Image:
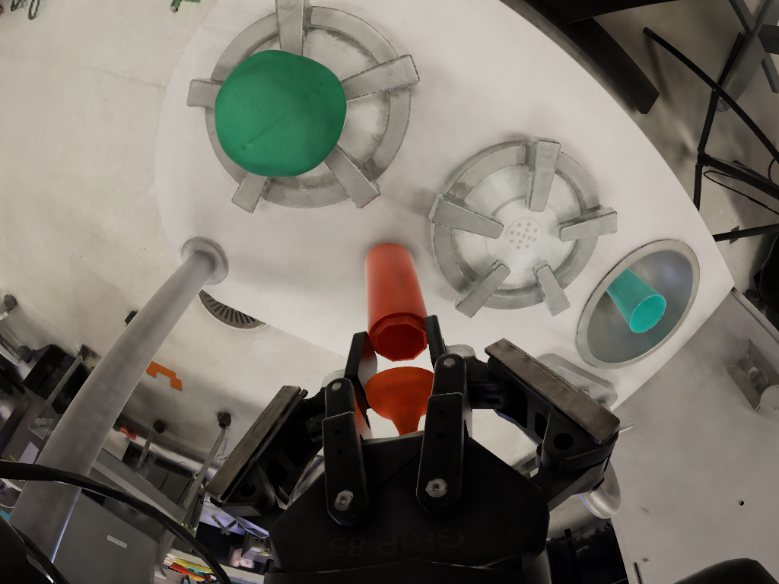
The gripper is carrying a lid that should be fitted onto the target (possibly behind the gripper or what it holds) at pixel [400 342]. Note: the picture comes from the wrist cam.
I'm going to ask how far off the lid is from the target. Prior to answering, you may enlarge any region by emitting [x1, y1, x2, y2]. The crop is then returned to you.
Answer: [310, 280, 480, 450]
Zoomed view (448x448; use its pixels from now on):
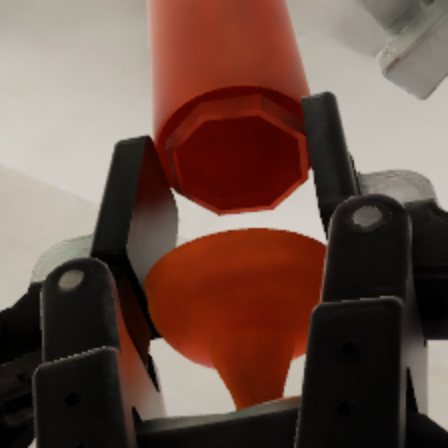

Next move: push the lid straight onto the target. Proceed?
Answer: No. Swing the lid's back end 5.9 degrees toward the viewer, pivoting on its leading end. Then push it straight on.

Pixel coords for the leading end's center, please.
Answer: (244, 286)

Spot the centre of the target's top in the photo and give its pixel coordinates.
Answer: (238, 165)

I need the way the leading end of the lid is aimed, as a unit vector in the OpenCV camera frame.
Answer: [-0.04, -0.64, 0.77]

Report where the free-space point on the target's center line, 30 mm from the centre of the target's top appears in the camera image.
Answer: (243, 280)

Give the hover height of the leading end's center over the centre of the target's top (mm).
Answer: 30.6

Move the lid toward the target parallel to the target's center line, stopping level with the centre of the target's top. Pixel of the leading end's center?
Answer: (239, 168)

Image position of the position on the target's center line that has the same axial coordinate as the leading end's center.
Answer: (243, 283)

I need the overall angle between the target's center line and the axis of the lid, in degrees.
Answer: 6.1
